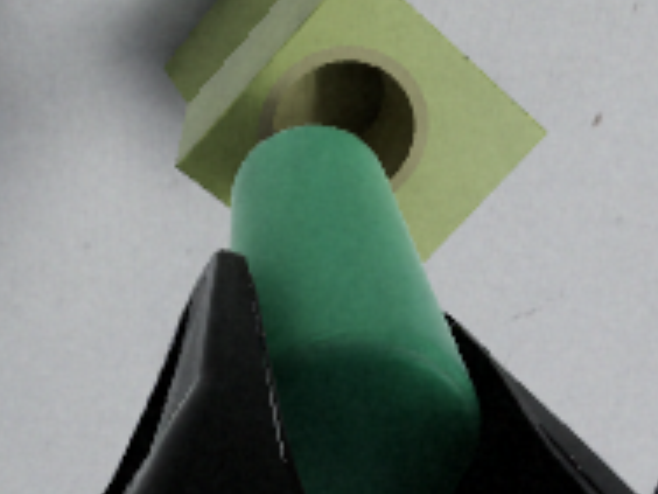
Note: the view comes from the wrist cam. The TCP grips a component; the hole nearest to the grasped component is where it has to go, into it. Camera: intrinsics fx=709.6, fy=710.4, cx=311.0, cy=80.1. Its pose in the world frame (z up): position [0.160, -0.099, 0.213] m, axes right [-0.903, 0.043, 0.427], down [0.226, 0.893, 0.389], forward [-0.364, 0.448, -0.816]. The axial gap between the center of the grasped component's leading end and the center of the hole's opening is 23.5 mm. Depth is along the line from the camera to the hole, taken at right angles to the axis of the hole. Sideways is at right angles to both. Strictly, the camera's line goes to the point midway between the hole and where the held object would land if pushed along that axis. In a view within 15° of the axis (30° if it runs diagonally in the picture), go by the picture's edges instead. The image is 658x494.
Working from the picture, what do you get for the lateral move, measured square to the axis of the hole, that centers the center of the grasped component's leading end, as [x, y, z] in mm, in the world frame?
[-10.7, -4.0, 2.5]

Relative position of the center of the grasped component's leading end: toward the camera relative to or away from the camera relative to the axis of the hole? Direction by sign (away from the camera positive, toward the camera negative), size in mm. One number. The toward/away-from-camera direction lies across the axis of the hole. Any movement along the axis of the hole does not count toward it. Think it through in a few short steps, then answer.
Leading end at (309, 194), hole at (344, 131)
Gap along the axis ≈ 23.5 mm
Pushed straight in, it lands at (297, 153)
Its miss has a component of 3.5 px away from the camera
Scale that way ≈ 4.14 px/mm
Offset = 3.5 / 4.14 = 0.8 mm
So: 0.8

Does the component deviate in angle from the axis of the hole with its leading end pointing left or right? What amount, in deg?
Right, 3°

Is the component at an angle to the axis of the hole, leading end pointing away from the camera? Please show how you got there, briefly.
If it were straight, the component would be seen about 24° from end-on
It's seen about 28° from end-on
Its tail end leans 28 - 24 = 4° away from the camera, so its leading end points toward the camera
So: No

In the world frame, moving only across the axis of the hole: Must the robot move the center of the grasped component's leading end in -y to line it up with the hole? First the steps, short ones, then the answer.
Move right ≈ 11.7 mm, along [-0.93, -0.28, 0.24]
Move away from the camera ≈ -0.8 mm, along [-0.21, 0.94, 0.28]
y: 11.7 × -0.28 + -0.8 × 0.94 = -4.0 mm
So: Yes

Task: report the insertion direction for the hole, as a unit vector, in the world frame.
[-0.30, 0.21, -0.93]

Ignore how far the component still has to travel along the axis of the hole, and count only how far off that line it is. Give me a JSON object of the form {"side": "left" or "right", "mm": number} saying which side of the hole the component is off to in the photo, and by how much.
{"side": "left", "mm": 11.7}

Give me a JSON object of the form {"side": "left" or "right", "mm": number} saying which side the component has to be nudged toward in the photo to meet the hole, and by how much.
{"side": "right", "mm": 11.7}
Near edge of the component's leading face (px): (281, 127)
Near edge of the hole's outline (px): (318, 65)
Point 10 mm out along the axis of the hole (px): (351, 145)
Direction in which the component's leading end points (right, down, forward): [-0.08, -0.32, 0.94]
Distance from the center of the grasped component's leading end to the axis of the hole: 11.7 mm
